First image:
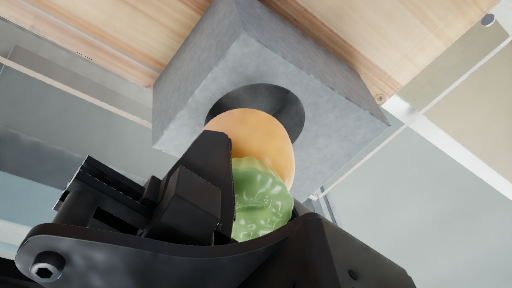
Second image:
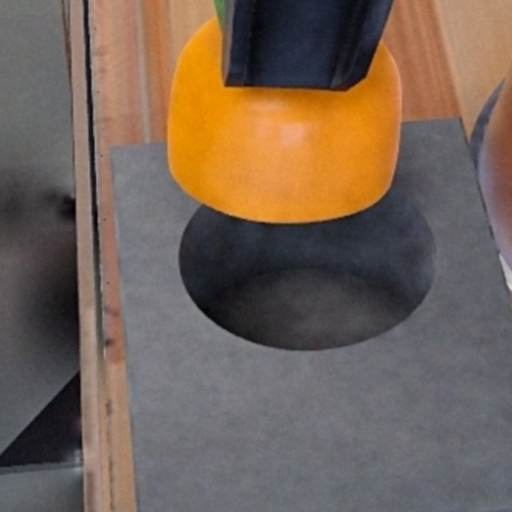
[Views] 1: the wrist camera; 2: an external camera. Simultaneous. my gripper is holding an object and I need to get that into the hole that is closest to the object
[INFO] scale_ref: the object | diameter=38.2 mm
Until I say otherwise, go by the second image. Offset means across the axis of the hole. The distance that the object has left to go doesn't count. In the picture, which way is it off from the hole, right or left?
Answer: left
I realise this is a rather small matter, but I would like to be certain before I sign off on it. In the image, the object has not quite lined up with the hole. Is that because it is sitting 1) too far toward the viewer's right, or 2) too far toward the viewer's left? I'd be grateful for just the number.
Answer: 2
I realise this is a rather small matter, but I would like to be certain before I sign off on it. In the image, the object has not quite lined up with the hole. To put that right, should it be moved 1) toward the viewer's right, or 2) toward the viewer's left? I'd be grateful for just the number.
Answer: 1
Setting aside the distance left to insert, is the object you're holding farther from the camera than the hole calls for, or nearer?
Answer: Farther
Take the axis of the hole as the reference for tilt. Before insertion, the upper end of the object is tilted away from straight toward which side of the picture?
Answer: Right
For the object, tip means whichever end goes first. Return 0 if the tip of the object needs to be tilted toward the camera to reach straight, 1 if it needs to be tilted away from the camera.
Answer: 1
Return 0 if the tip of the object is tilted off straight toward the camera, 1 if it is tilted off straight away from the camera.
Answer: 0
